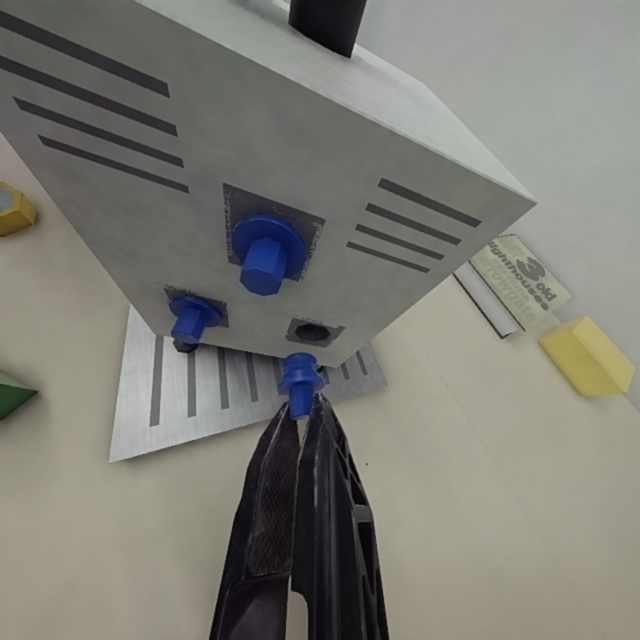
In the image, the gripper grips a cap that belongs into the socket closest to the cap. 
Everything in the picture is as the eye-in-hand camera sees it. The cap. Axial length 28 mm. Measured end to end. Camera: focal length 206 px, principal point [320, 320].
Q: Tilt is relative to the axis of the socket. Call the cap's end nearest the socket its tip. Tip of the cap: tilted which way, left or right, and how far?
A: 11° to the left
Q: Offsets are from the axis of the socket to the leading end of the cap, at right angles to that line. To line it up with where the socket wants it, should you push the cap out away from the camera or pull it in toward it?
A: Pull in
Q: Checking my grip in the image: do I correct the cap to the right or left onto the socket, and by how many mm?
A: Right, 5.4 mm
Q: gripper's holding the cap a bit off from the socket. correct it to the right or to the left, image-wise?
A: to the right
